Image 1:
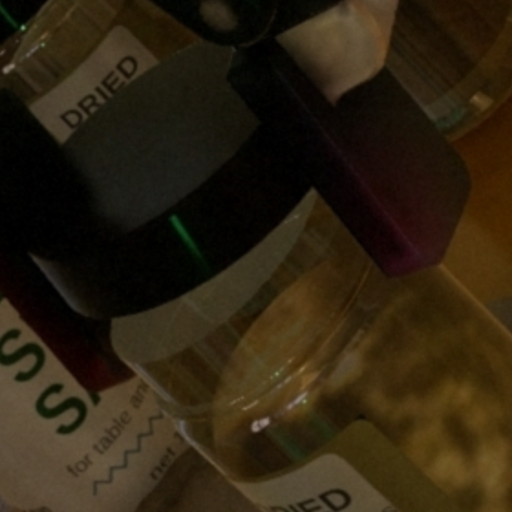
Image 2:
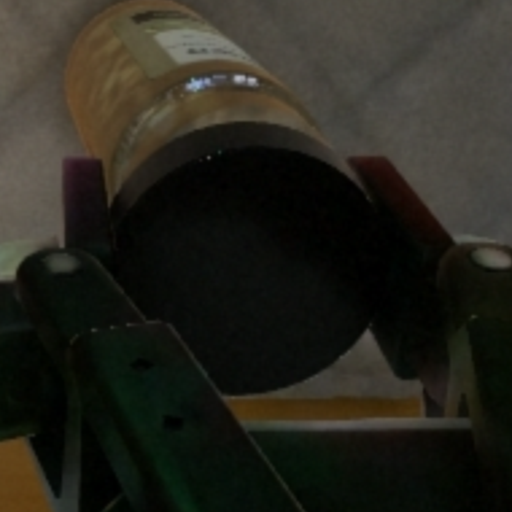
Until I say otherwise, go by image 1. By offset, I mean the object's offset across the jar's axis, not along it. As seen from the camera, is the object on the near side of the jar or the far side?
far
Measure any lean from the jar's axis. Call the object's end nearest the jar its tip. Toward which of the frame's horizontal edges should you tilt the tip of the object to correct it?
Toward the top edge
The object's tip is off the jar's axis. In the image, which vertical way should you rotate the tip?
Up
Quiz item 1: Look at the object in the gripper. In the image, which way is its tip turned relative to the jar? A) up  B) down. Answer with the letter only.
B
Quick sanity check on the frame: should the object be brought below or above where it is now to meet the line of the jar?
Below
